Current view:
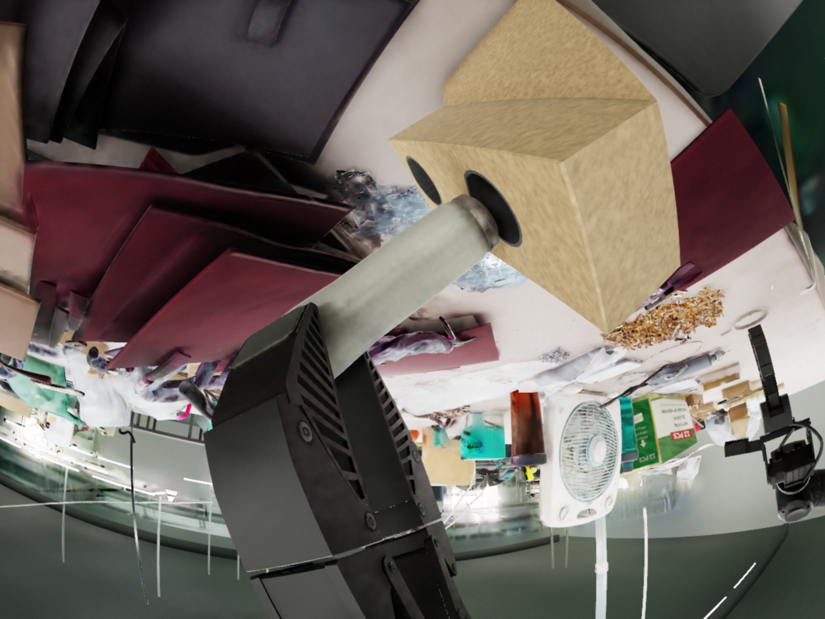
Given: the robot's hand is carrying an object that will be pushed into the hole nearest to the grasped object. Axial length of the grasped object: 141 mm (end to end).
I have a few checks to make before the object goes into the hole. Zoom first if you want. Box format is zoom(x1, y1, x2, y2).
zoom(240, 70, 560, 390)
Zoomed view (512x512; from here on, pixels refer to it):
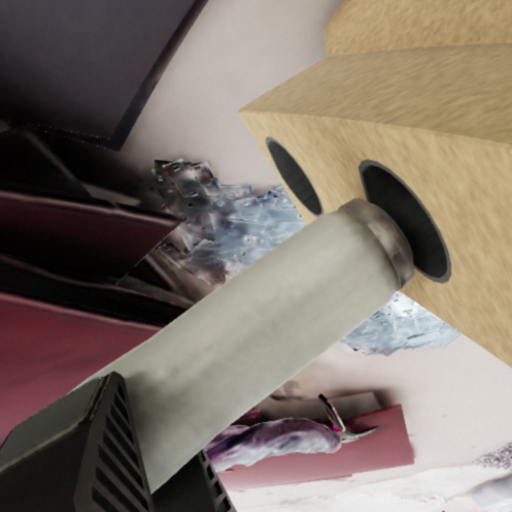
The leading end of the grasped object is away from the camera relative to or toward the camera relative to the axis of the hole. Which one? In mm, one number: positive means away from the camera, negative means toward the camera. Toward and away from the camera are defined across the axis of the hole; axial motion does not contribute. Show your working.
Leading end at [390, 233], hole at [403, 222]
Gap along the axis ≈ 1.0 mm
Pushed straight in, it lands at [394, 231]
Its miss has a component of 12.5 px away from the camera
Scale that way ≈ 1.39 px/mm
Offset = 12.5 / 1.39 = 9.0 mm
=> 9.0
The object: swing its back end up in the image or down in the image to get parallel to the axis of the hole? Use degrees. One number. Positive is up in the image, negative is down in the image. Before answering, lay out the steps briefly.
Leading end at [390, 233]
50 mm back along its center line: [215, 361]
If it were straight, that would be at [213, 359]
The difference has a component of 3.4 px down in the image
At about 4.44 px/mm, that's 3.4 / 4.44 = 0.8 mm
Its back end leans asin(0.8 / 50) = 1° that way, so its leading end points up in the image
=> 1
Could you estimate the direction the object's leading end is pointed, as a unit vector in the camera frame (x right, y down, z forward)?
[0.80, -0.60, -0.01]
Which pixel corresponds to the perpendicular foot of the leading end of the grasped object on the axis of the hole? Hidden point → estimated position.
[399, 224]
